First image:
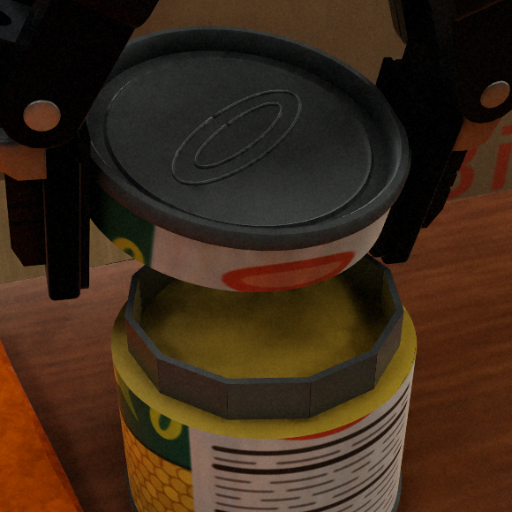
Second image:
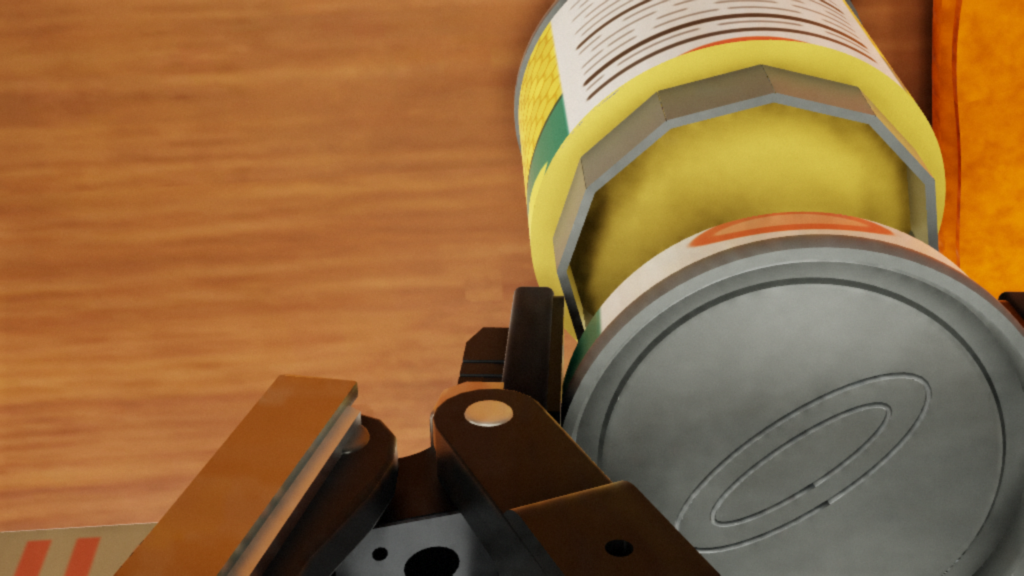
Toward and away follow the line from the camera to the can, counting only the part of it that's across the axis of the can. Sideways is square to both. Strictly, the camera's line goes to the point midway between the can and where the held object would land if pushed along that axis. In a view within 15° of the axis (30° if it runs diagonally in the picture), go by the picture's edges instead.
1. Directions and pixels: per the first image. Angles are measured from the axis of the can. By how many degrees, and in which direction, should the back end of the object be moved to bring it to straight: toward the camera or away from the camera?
14°, away from the camera
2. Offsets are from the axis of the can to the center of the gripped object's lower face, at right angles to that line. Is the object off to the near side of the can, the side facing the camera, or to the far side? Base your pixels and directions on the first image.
far
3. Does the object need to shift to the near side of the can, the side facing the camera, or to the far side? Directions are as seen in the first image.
near
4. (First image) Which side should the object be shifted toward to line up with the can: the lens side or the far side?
the lens side
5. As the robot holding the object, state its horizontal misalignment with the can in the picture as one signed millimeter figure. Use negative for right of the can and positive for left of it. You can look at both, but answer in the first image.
+5.5 mm
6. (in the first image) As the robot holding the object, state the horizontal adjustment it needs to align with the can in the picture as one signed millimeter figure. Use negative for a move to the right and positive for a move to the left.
-5.5 mm
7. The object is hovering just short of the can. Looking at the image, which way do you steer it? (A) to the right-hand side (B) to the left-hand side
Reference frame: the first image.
A
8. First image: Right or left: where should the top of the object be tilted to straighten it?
left
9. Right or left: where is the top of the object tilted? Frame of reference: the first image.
right
